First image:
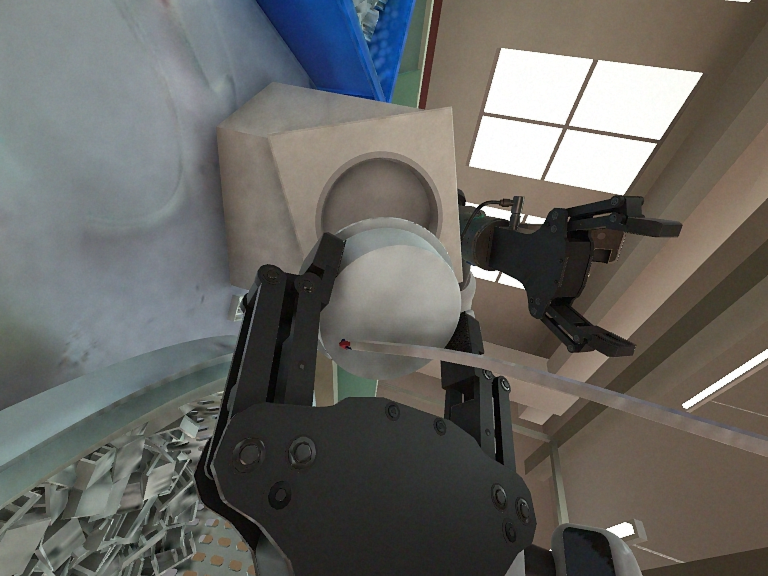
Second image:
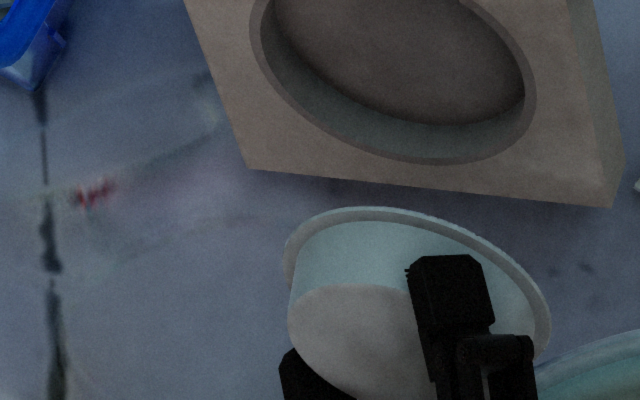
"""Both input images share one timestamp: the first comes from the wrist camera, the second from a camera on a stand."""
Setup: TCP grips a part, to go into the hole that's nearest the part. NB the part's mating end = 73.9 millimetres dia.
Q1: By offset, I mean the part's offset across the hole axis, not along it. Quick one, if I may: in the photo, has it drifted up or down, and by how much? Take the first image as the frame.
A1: Down, 24.7 mm

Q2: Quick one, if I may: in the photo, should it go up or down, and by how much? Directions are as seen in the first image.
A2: Up, 24.7 mm

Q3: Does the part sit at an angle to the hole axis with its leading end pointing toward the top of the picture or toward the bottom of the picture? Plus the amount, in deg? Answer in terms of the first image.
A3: 1° up
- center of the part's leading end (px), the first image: (381, 298)
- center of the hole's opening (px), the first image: (382, 224)
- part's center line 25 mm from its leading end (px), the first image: (399, 323)
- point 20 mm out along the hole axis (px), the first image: (393, 229)
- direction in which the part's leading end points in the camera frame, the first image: [-0.28, -0.35, 0.89]
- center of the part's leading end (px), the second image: (416, 291)
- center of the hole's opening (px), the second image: (391, 66)
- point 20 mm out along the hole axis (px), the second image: (368, 121)
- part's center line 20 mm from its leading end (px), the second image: (395, 352)
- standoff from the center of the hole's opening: 58.1 mm
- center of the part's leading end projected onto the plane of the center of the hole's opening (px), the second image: (478, 127)
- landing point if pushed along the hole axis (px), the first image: (355, 264)
